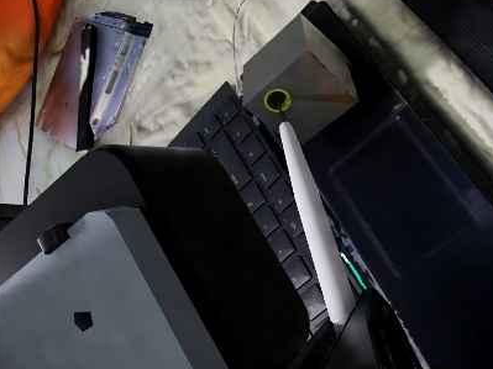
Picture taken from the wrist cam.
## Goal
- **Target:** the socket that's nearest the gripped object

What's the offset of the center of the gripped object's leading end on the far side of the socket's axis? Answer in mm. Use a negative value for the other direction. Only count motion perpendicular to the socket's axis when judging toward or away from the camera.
-1.7

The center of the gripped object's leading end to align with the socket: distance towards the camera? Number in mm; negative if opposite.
-1.7

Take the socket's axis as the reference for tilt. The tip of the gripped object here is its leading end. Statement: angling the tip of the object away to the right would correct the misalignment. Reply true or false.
true

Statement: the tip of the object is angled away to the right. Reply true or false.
false

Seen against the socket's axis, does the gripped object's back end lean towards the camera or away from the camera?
Away

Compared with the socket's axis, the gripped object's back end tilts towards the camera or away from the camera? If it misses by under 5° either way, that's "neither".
Away
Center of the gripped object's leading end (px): (276, 99)
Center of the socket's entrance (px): (277, 100)
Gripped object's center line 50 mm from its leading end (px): (300, 173)
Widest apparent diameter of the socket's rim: 22 px
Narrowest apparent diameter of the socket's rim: 18 px
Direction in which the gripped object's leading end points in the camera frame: [-0.25, -0.76, 0.59]
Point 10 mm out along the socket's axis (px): (278, 111)
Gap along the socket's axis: 1.6 mm
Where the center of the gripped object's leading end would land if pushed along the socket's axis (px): (276, 97)
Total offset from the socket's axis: 1.7 mm
